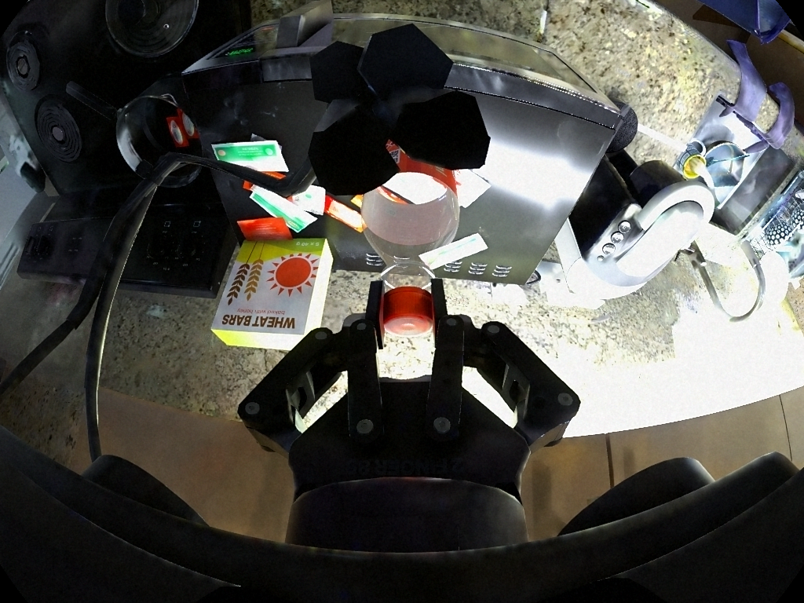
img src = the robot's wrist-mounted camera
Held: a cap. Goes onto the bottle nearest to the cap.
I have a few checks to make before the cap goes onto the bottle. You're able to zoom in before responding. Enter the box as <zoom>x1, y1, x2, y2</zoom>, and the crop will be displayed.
<zoom>360, 210, 470, 320</zoom>
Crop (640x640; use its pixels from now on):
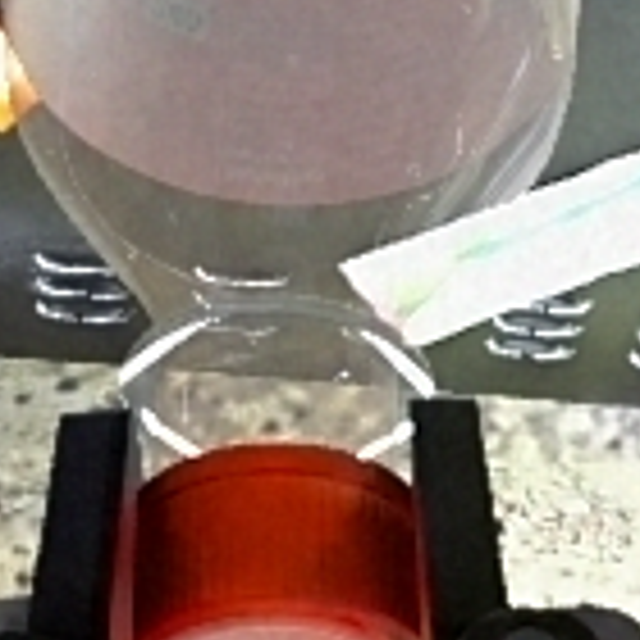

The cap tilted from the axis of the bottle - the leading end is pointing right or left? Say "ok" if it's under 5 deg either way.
ok

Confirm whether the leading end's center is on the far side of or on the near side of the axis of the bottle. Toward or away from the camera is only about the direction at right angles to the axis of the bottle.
Near side

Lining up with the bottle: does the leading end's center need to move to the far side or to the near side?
Far side

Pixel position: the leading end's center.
(276, 525)

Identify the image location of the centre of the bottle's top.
(277, 403)

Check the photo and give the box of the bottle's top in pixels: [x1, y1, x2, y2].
[120, 306, 434, 489]

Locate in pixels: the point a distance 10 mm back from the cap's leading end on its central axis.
(276, 613)

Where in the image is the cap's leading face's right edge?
(426, 526)

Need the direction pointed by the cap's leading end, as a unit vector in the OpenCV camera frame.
[0.01, -0.85, 0.52]

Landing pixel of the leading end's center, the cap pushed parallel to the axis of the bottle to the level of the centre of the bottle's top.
(280, 386)
